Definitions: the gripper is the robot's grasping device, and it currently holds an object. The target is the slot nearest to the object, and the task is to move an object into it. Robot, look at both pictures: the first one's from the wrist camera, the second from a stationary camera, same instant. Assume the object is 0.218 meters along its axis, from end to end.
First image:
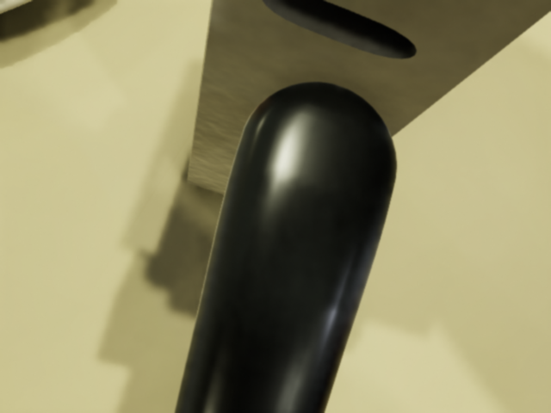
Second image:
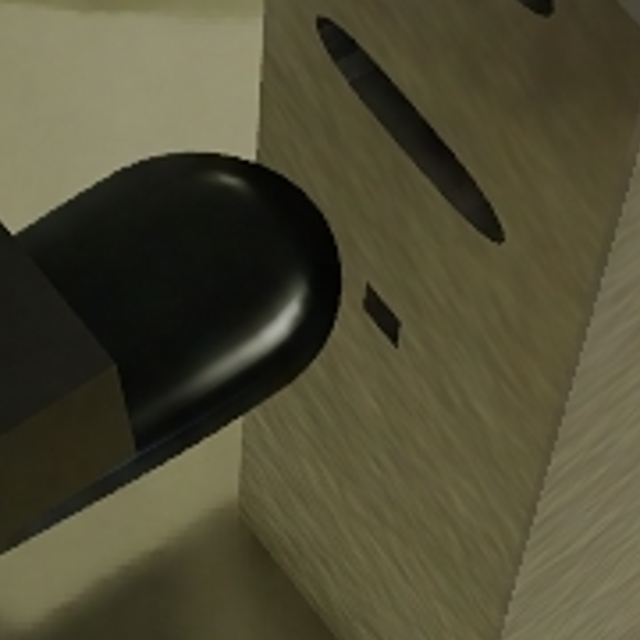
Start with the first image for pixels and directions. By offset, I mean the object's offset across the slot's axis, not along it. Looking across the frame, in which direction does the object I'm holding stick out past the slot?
To the right.

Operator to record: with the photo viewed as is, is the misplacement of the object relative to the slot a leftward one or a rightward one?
Rightward

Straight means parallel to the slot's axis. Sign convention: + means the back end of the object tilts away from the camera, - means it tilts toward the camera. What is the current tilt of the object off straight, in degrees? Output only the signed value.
+5
